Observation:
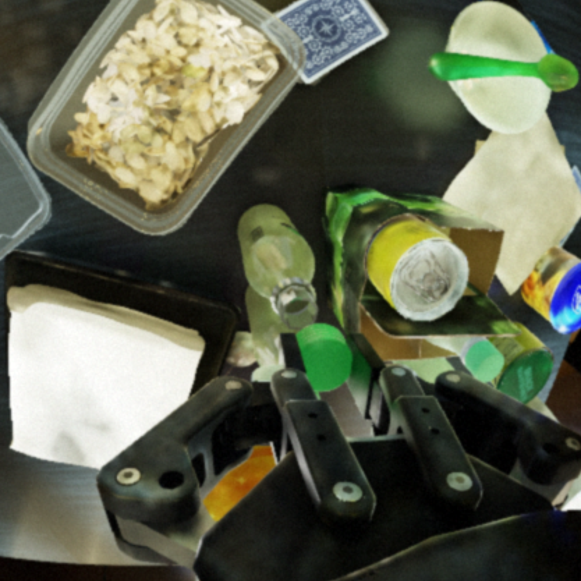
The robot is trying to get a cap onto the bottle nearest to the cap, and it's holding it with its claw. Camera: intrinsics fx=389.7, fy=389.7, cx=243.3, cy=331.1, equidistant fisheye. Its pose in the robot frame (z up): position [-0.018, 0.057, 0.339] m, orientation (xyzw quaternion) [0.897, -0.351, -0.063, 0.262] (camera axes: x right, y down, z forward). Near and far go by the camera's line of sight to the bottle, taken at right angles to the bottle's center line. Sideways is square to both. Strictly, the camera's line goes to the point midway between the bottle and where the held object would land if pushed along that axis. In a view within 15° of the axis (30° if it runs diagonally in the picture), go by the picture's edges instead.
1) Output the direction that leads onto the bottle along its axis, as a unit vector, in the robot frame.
[0.00, 0.00, -1.00]
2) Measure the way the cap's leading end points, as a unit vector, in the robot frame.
[-0.04, -0.16, -0.99]
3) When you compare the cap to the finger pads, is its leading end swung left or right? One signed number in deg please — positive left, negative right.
0
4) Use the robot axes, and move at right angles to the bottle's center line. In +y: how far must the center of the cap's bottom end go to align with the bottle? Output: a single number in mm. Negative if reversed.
0
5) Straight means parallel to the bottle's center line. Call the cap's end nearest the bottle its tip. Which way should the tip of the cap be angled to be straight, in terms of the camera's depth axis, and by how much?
Toward the camera, 9°
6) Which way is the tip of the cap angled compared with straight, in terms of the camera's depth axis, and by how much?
Away from the camera, 9°
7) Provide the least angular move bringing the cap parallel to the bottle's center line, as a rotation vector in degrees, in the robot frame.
[9, -2, 0]
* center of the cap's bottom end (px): (317, 348)
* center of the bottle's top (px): (299, 314)
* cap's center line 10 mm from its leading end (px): (321, 358)
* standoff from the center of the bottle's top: 34 mm
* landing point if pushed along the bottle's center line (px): (302, 312)
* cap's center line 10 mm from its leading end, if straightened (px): (322, 360)
